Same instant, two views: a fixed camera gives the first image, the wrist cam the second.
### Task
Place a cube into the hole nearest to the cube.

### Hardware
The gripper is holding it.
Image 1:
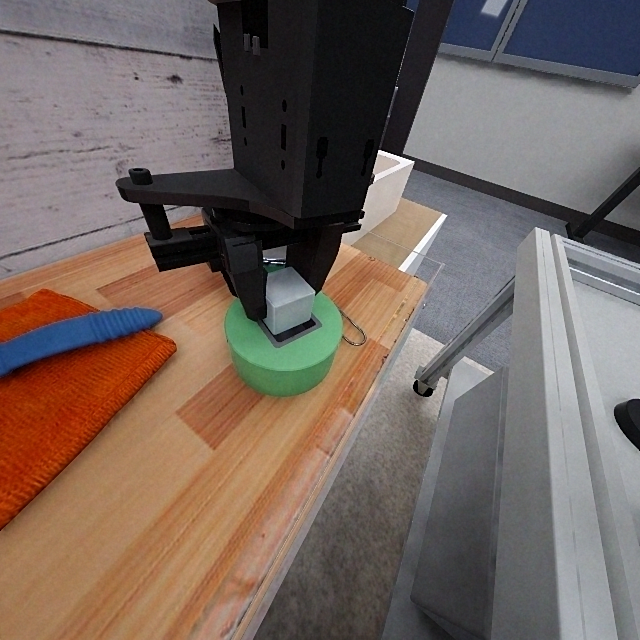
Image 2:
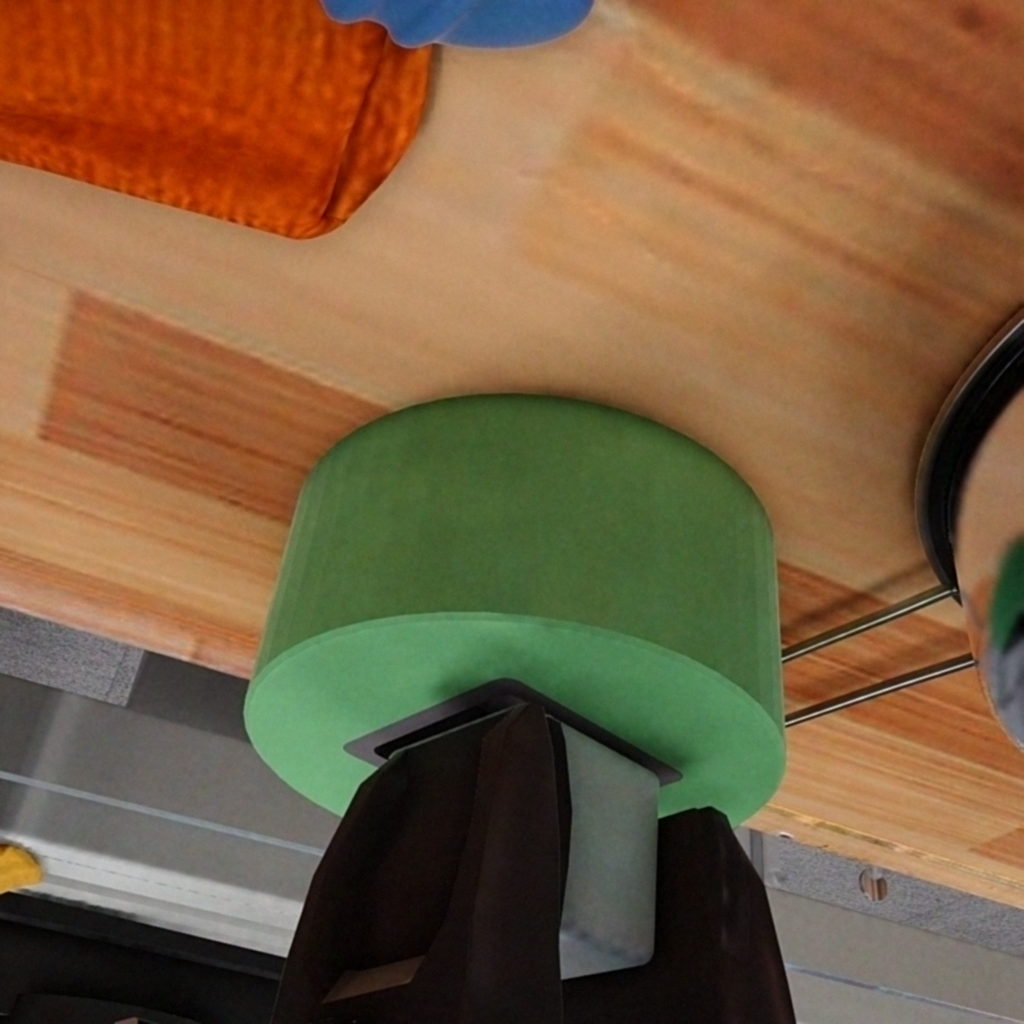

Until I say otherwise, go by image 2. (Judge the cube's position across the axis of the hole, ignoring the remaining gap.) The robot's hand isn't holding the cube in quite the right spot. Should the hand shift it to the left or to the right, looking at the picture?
It should shift it to the left.

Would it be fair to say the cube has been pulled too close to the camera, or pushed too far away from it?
pulled

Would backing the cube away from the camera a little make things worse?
No

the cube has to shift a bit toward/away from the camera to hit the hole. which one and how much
away, 3.0 mm
